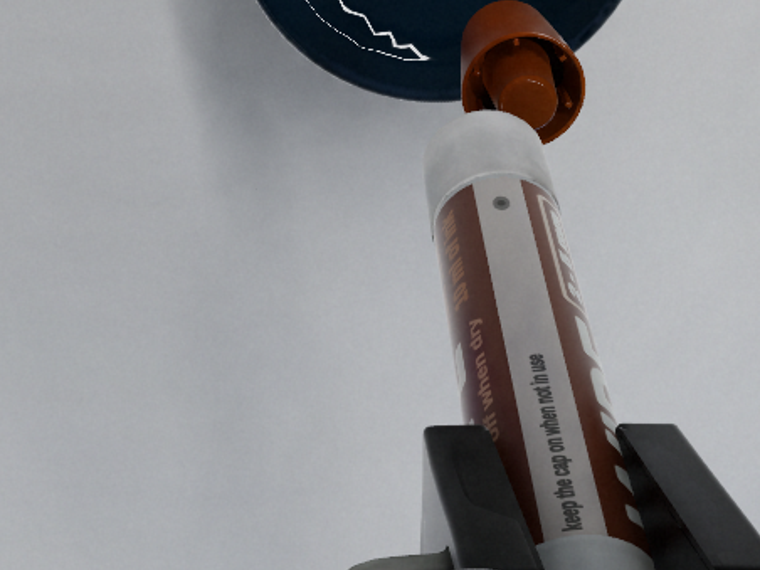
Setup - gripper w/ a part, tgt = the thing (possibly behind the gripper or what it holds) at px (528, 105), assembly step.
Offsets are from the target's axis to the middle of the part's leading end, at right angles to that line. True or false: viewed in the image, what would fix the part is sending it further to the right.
True

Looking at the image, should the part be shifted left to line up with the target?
No

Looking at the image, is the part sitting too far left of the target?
Yes

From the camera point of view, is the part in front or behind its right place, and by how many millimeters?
Behind, 3.8 mm

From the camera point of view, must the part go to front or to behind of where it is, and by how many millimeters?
To front, 3.8 mm

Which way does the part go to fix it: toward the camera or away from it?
Toward the camera, 3.8 mm.

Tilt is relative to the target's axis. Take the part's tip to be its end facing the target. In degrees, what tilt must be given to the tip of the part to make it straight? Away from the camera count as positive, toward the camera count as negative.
+10°

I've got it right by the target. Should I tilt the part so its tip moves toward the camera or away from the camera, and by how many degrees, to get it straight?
Tip away from the camera, 10°
